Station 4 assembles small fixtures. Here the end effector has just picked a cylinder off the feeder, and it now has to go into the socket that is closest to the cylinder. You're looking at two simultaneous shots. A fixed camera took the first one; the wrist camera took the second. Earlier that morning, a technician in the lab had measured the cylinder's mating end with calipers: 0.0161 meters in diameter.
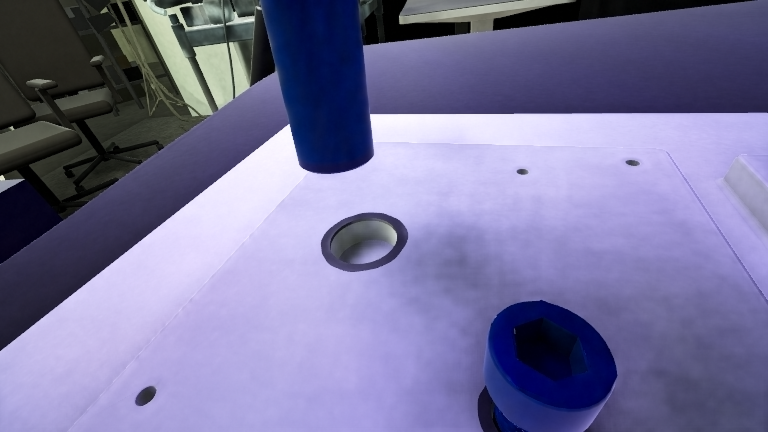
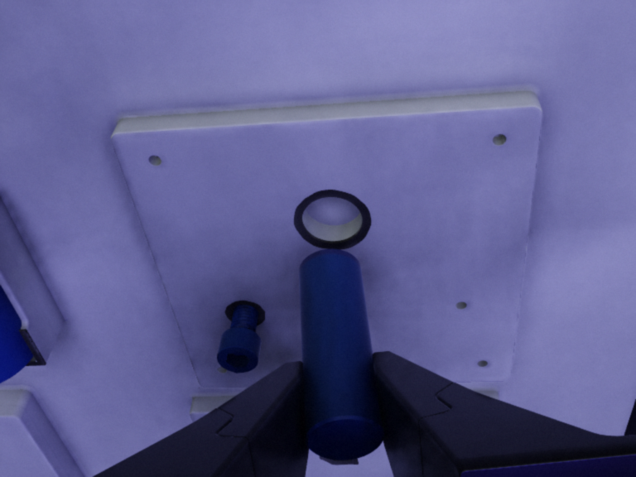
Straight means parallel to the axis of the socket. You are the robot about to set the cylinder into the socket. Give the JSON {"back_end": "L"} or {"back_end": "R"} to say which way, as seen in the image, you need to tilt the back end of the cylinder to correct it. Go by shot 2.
{"back_end": "L"}

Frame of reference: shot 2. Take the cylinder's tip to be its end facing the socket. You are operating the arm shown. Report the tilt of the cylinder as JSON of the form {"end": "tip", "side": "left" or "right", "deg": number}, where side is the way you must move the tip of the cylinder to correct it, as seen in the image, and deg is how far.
{"end": "tip", "side": "right", "deg": 6}

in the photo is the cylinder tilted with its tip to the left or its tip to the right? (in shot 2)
left

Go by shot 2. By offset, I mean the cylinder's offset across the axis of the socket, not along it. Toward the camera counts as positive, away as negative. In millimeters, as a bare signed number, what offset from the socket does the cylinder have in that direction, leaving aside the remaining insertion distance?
2

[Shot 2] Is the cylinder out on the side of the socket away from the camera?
No
